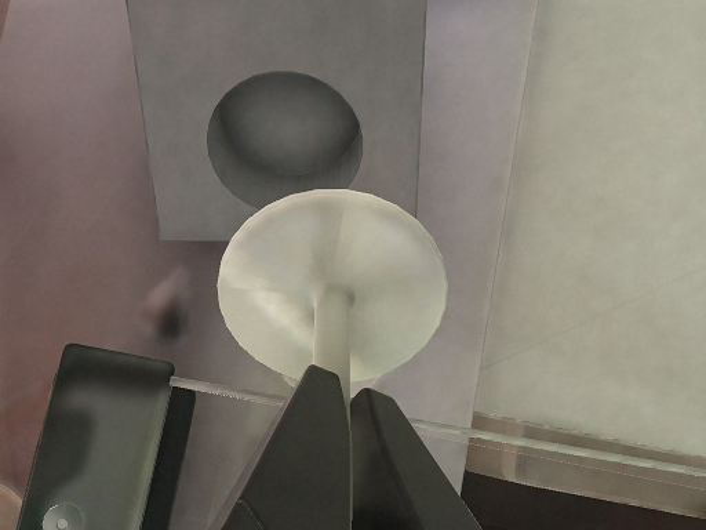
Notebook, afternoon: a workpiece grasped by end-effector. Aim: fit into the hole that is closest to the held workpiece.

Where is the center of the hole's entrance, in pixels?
[285, 146]

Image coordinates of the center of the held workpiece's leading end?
[332, 288]

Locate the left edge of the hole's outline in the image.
[206, 138]

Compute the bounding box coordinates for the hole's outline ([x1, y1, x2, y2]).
[206, 71, 362, 214]

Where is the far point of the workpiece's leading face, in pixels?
[322, 376]

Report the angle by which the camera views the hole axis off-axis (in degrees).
25°

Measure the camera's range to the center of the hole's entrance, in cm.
19.4 cm

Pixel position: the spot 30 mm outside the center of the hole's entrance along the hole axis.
[275, 210]

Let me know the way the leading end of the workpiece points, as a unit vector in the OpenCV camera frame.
[-0.01, -0.54, 0.84]

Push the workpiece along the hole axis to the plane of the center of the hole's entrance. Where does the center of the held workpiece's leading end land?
[337, 114]

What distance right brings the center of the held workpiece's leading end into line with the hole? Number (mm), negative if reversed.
-11.1

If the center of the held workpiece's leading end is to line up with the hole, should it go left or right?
Left

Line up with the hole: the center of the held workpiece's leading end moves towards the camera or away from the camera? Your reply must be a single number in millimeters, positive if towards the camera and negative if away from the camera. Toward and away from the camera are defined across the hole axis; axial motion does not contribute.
-9.1

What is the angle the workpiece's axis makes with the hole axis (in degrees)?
0°
